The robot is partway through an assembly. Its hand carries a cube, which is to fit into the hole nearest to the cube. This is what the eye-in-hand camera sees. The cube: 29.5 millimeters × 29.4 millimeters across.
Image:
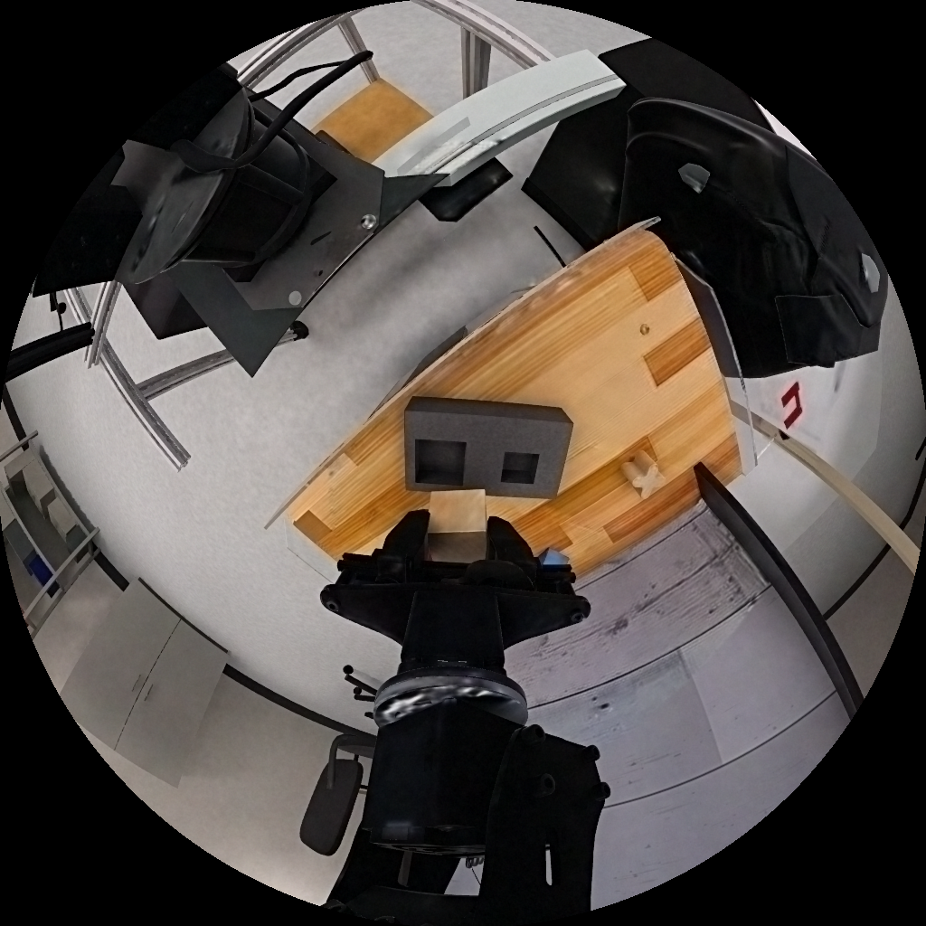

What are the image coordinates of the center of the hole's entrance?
(439, 463)
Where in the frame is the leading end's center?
(460, 508)
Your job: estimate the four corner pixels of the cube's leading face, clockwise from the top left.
(431, 490), (485, 488), (487, 524), (438, 526)
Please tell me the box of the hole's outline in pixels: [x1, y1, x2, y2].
[415, 438, 466, 485]
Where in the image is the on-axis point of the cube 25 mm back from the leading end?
(458, 543)
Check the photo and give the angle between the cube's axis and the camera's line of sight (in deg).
46.3°
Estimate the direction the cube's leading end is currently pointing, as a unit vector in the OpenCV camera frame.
[0.03, -0.62, 0.79]
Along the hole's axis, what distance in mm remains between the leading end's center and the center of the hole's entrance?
35 mm
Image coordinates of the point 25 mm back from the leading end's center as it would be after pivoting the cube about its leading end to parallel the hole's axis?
(459, 537)
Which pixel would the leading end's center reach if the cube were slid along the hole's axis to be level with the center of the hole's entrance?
(461, 476)
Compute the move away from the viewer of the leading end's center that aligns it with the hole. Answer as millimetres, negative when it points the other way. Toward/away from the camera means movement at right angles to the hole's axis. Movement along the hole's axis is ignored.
-9
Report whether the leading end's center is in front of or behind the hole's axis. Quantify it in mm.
Behind, 9 mm
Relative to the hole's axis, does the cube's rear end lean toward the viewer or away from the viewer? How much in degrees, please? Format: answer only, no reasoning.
Away, 9.6°
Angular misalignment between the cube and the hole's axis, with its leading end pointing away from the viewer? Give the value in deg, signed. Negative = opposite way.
-9.6
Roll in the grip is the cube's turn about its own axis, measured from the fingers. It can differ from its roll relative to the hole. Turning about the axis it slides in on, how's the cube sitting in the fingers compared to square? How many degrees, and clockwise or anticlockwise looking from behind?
7.7 degrees anticlockwise
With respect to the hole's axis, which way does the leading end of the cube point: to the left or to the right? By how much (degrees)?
0.0°
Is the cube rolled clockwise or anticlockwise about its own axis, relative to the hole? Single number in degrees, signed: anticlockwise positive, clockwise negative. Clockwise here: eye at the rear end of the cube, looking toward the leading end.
8.9
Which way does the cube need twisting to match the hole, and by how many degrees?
Clockwise, 8.9°
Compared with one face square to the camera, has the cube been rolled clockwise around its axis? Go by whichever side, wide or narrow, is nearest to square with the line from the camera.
No
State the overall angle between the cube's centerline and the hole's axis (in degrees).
9.6°
